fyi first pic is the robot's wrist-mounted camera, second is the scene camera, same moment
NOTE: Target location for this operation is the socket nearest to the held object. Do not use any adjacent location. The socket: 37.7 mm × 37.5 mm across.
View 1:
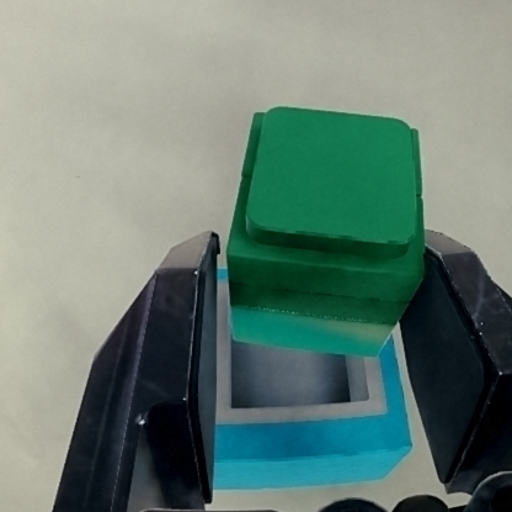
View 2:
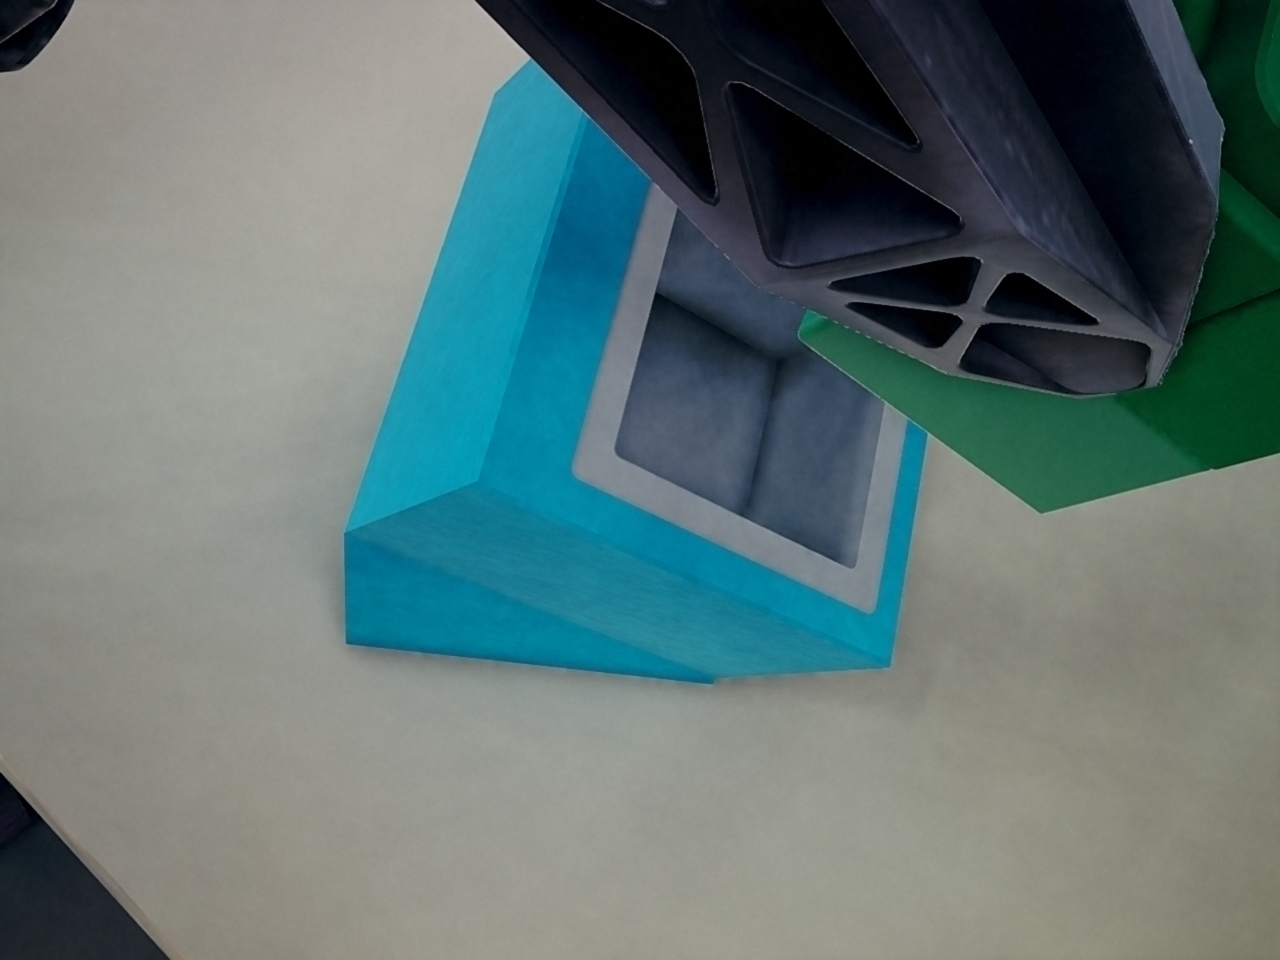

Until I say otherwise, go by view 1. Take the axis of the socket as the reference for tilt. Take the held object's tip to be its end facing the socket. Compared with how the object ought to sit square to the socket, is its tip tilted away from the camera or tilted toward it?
Away from the camera
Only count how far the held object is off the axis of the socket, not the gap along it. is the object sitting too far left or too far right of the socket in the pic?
too far right
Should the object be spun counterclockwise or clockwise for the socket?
Counterclockwise
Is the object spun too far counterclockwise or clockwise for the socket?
Clockwise
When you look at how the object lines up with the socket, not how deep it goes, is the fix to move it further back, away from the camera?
Yes
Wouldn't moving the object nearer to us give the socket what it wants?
No
